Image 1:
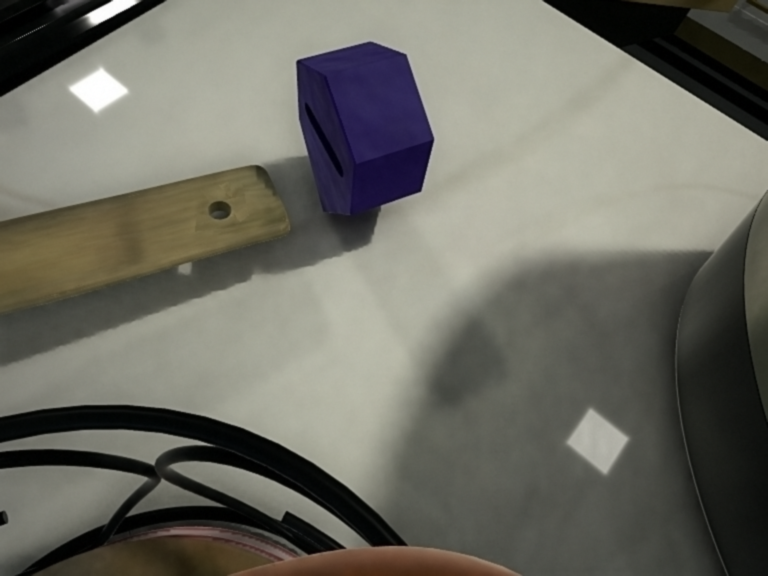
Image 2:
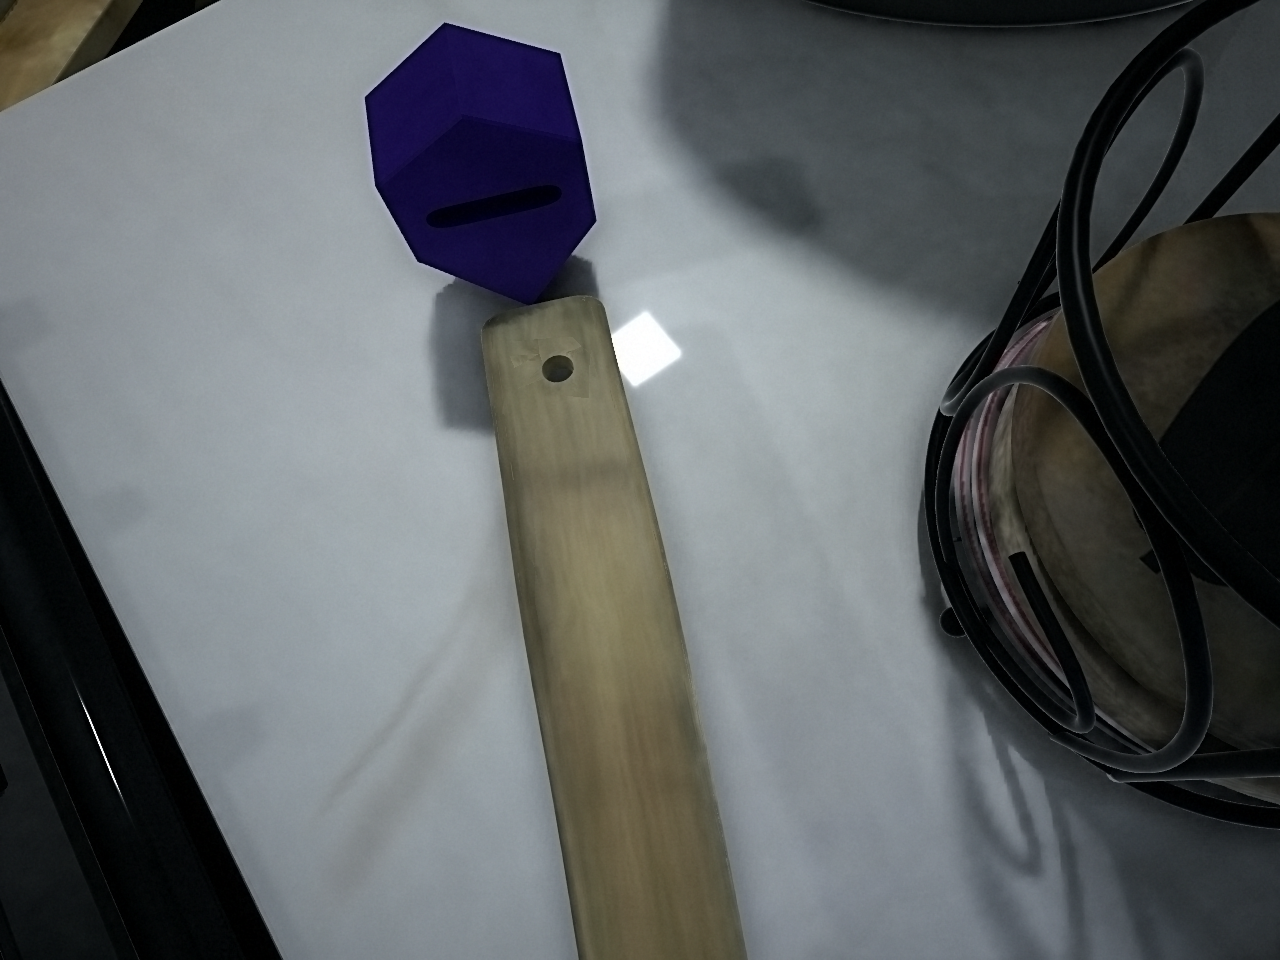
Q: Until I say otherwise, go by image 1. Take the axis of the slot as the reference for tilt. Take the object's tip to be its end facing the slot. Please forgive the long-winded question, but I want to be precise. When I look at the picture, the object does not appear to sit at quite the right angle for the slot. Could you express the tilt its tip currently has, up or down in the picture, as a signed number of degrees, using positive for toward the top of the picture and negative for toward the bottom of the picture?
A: -4°
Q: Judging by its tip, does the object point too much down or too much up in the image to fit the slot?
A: down
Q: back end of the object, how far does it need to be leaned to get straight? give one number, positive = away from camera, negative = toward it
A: +6°
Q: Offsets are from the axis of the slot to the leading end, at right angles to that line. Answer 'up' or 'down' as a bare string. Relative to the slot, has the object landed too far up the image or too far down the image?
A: down
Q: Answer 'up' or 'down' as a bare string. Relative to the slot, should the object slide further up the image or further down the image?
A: up
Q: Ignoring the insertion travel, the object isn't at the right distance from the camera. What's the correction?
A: Bring it closer to the camera.
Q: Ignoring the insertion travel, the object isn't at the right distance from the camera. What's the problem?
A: It's too far from the camera.
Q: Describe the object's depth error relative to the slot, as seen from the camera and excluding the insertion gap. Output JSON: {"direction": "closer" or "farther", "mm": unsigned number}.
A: {"direction": "farther", "mm": 9}
